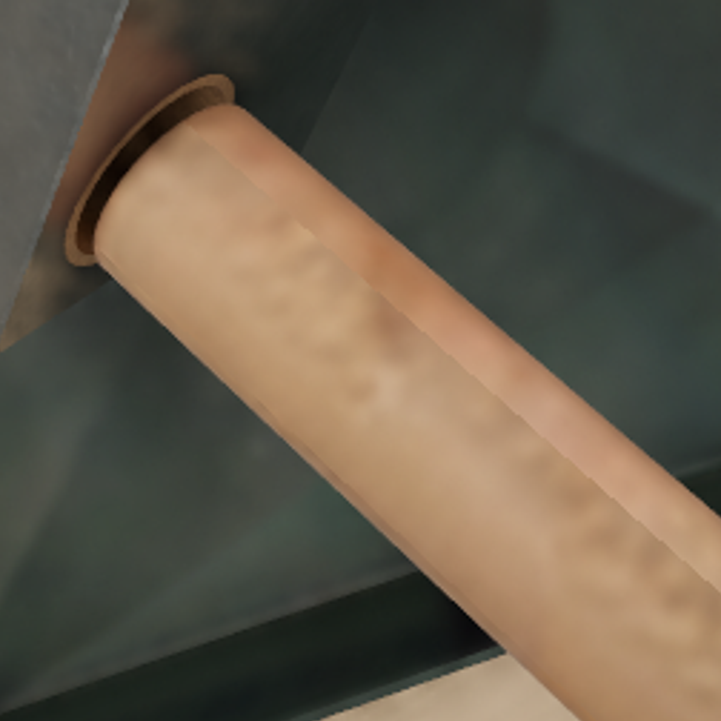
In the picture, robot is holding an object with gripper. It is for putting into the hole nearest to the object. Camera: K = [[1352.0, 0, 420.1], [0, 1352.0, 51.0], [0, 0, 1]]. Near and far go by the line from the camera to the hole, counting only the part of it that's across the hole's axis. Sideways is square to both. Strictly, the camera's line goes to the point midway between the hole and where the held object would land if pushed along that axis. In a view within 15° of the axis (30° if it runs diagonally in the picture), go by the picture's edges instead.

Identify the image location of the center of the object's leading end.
(169, 182)
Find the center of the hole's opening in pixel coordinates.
(153, 170)
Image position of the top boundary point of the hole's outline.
(221, 90)
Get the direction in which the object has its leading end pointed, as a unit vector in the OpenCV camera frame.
[-0.75, -0.59, 0.30]
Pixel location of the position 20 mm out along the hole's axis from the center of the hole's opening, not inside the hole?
(261, 259)
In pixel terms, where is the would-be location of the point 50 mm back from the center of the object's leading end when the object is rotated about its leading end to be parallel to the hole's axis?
(455, 417)
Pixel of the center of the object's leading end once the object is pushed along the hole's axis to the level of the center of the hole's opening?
(150, 166)
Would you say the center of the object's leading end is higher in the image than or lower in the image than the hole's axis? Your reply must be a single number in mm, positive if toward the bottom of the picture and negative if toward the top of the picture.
-0.2
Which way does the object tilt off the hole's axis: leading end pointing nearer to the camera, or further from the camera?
Further
